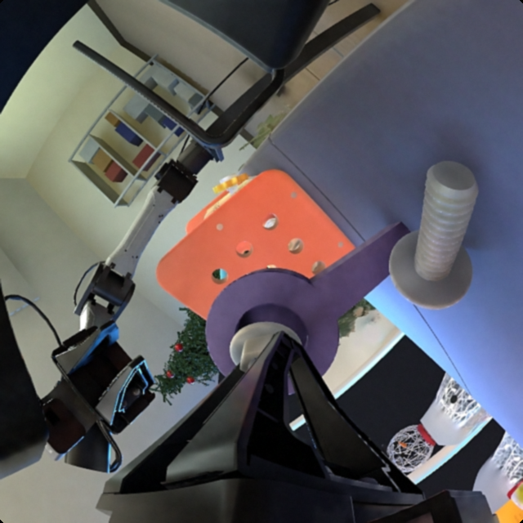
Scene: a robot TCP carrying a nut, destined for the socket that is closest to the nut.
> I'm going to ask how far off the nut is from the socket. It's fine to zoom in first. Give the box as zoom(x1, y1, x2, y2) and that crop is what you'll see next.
zoom(200, 270, 350, 420)
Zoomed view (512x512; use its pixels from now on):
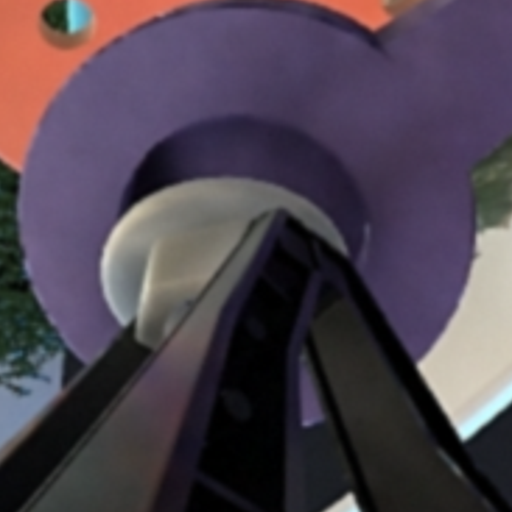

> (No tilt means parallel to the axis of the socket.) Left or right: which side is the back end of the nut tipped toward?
Right

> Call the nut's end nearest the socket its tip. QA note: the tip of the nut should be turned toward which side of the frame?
Right

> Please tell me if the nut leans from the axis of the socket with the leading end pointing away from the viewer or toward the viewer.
toward

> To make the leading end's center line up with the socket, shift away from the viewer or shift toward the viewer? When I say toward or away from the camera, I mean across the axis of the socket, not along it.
toward

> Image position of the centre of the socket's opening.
(241, 236)

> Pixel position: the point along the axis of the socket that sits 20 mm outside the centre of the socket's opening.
(225, 291)

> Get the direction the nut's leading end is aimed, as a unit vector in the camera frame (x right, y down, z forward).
[0.03, -0.37, 0.93]

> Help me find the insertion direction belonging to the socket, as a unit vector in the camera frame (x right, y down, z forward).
[0.13, -0.04, 0.99]

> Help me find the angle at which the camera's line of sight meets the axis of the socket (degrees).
21°

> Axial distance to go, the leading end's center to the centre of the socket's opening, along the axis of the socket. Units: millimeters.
9 mm

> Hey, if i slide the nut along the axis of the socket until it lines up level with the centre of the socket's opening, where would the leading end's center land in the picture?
(233, 249)
